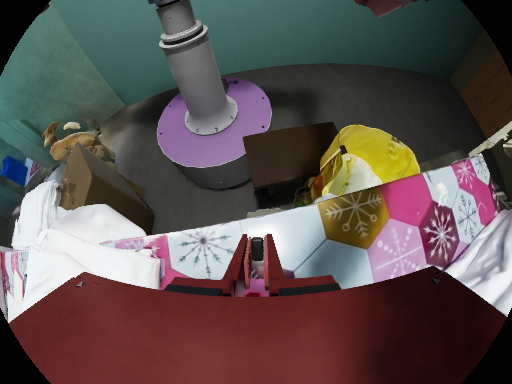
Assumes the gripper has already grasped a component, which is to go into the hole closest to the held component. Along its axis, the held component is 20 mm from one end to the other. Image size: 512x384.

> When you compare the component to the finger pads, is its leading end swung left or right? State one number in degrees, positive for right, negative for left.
0
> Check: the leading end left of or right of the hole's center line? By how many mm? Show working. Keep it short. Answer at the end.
Leading end at (258, 260), hole at (253, 295)
Gap along the axis ≈ 37.5 mm
Pushed straight in, it lands at (259, 297)
Its miss has a component of 5.7 px right
Scale that way ≈ 1.15 px/mm
Offset = 5.7 / 1.15 = 5.0 mm
Answer: 5.0 mm right
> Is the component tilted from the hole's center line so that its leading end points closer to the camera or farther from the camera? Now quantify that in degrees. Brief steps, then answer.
If it were straight, the component would be seen about 64° from end-on
It's seen about 63° from end-on
Its back end leans 64 - 63 = 1° closer to the camera, so its leading end points farther from the camera
Answer: 1° farther
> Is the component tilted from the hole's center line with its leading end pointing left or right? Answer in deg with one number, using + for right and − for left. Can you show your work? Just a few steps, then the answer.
Leading end at (258, 260)
10 mm back along its center line: (257, 249)
If it were straight, that would be at (257, 249)
The difference has a component of 0.0 px left
At about 1.3 px/mm, that's 0.0 / 1.3 = 0.0 mm
Its back end leans asin(0.0 / 10) = 0° that way
Answer: 0
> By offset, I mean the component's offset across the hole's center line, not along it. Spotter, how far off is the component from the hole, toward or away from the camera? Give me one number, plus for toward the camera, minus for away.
+3.5 mm
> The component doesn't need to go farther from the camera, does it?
Yes, it does.
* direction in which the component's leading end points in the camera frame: [0.04, 0.99, 0.11]
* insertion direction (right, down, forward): [0.04, 0.99, 0.10]
